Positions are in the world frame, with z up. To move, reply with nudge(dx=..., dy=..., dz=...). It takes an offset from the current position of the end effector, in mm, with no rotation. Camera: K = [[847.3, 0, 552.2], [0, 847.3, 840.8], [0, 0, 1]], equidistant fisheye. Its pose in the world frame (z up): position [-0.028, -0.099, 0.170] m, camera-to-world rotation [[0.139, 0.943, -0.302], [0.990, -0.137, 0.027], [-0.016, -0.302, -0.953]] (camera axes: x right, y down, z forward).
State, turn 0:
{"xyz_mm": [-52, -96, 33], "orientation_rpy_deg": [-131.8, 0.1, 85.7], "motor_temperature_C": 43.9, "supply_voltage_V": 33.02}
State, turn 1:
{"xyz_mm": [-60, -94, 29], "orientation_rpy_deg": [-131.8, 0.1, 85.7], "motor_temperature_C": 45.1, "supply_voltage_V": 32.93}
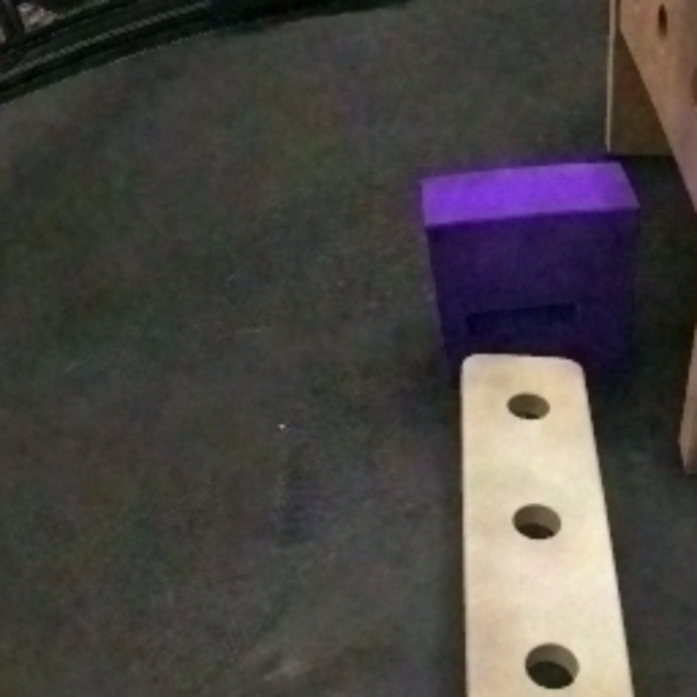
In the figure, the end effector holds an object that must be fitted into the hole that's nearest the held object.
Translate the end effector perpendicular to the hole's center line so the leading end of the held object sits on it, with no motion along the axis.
nudge(dx=0, dy=3, dz=-3)
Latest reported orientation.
[-131.8, 0.1, 85.7]
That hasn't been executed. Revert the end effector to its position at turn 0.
nudge(dx=8, dy=-2, dz=4)
